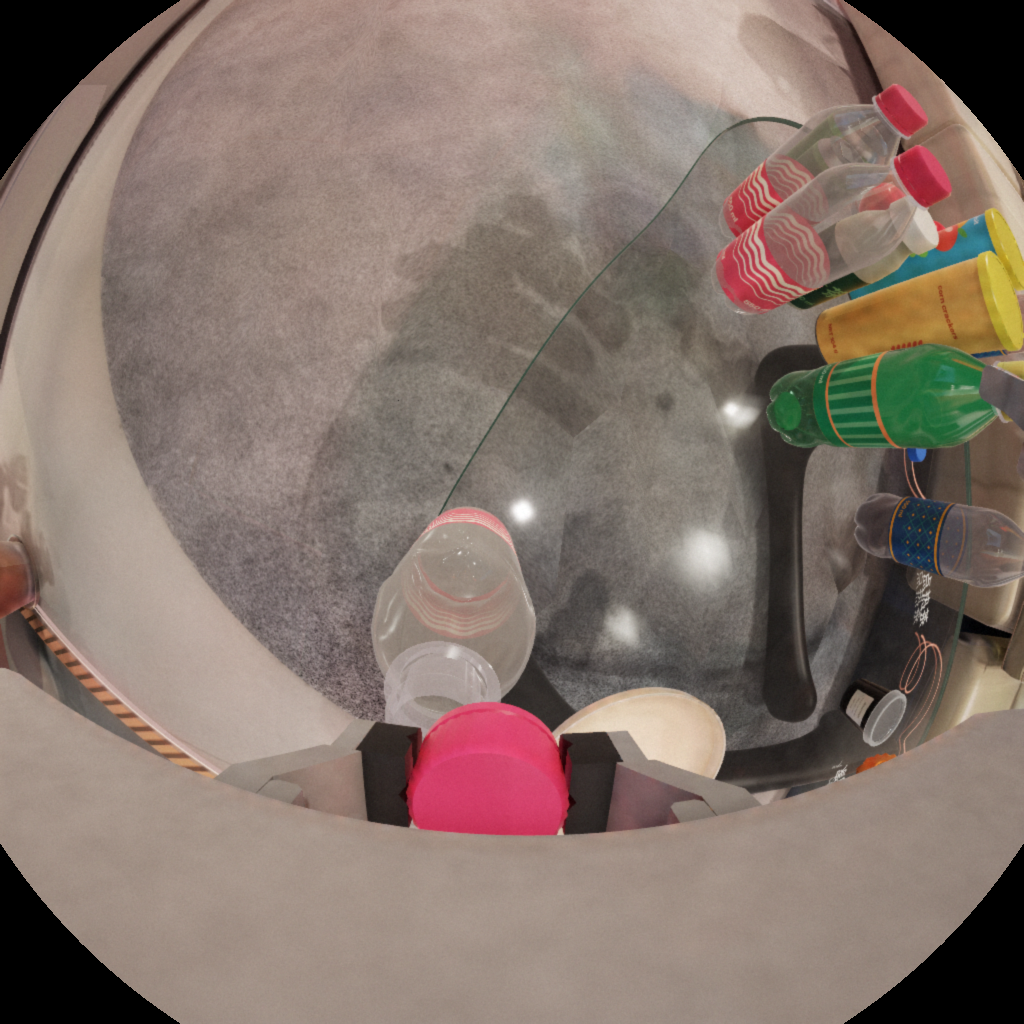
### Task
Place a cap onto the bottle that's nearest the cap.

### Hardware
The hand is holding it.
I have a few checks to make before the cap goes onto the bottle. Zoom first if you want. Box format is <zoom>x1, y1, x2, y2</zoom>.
<zoom>280, 550, 660, 930</zoom>
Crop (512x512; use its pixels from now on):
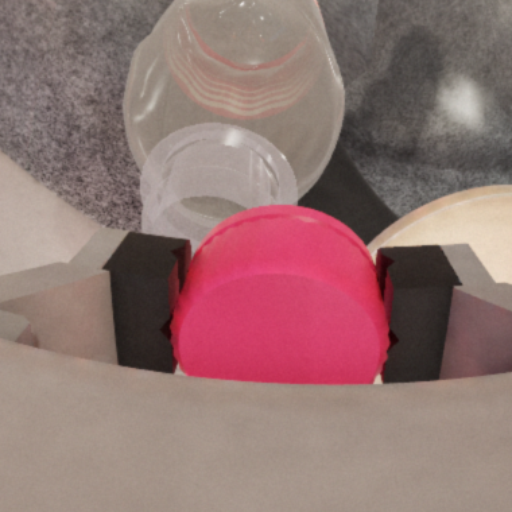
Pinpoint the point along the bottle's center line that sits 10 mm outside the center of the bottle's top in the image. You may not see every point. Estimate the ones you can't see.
(204, 279)
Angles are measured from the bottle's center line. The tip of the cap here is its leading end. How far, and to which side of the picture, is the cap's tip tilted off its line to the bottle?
4° to the right
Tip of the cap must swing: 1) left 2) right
1
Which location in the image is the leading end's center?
(282, 287)
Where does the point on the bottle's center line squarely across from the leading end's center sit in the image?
(204, 282)
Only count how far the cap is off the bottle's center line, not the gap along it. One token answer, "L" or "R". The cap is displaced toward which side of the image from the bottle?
R
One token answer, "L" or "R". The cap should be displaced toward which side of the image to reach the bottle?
L
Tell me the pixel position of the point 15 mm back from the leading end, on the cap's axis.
(279, 338)
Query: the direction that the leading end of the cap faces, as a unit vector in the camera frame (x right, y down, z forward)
[-0.02, 0.07, 1.00]
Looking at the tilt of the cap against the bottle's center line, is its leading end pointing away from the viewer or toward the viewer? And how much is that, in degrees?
away, 11°
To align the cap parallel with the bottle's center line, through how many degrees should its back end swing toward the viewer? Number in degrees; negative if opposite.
-11
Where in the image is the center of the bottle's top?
(210, 244)
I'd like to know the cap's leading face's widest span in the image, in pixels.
188 px
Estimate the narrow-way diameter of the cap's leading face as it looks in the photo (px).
153 px
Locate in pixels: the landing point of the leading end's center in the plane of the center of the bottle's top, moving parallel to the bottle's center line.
(281, 249)
